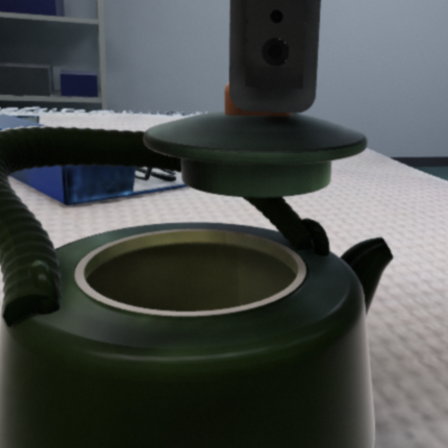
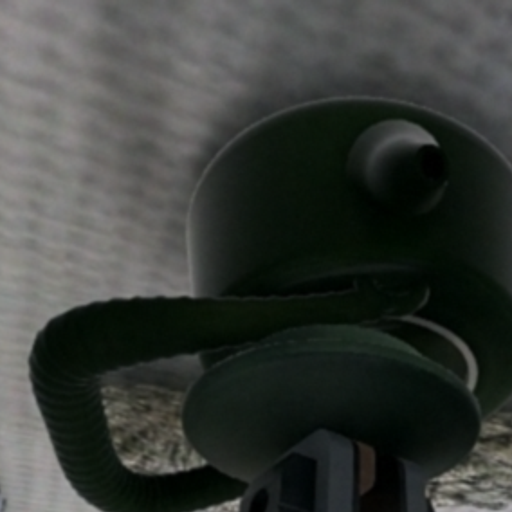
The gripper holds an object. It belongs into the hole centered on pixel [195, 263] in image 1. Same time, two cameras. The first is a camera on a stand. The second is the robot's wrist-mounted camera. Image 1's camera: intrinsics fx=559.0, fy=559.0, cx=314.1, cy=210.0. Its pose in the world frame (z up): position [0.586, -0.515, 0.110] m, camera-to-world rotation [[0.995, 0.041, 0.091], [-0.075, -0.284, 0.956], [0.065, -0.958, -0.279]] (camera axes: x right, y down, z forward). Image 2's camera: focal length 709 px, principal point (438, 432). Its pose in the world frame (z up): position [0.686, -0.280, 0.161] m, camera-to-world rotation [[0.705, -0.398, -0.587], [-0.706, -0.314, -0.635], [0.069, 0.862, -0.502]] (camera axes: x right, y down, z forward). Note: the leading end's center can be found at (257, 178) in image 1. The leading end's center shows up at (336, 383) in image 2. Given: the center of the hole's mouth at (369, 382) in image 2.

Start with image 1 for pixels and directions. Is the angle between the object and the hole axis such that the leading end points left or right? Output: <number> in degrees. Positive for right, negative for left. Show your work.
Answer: Leading end at (257, 178)
10 mm back along its center line: (257, 143)
If it were straight, that would be at (258, 143)
The difference has a component of 1.0 px left
At about 3.59 px/mm, that's 1.0 / 3.59 = 0.3 mm
Its rear end leans asin(0.3 / 10) = 2° that way, so its leading end points right
Final answer: 2
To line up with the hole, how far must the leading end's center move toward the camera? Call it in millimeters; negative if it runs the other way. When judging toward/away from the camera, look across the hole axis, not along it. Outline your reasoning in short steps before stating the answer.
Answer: Image 1: leading end at (257, 178), hole at (195, 263)
Image 2: leading end at (336, 383), hole at (369, 382)
Let g be the gap along the axis, d the offset away from image 1's camera, and s the offset to the right in image 1
s ≈ 15.9 mm
In image 1 it looks 23.9 mm out along the axis: 0.93 g + 0.37 d - 0.02 s = 23.9
In image 2 it looks -7.1 mm across the axis (right is positive): -0.8 d + 0.61 s = -7.1
Solving: g = 17.7 mm, d = 21.0 mm
Final answer: 21.0
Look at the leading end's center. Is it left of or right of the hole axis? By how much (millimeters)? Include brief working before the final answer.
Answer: Leading end at (257, 178), hole at (195, 263)
Gap along the axis ≈ 17.7 mm
Pushed straight in, it lands at (255, 237)
Its miss has a component of 58.8 px right
Scale that way ≈ 3.69 px/mm
Offset = 58.8 / 3.69 = 15.9 mm
Final answer: Right, 15.9 mm
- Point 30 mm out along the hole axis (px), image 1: (196, 146)
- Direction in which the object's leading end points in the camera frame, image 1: [-0.04, 0.96, 0.28]
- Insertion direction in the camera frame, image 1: [-0.07, 0.96, 0.28]
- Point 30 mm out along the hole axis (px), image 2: (371, 485)
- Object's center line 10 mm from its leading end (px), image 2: (335, 423)
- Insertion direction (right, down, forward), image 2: [-0.07, -0.86, 0.50]
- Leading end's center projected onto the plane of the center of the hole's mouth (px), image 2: (336, 319)
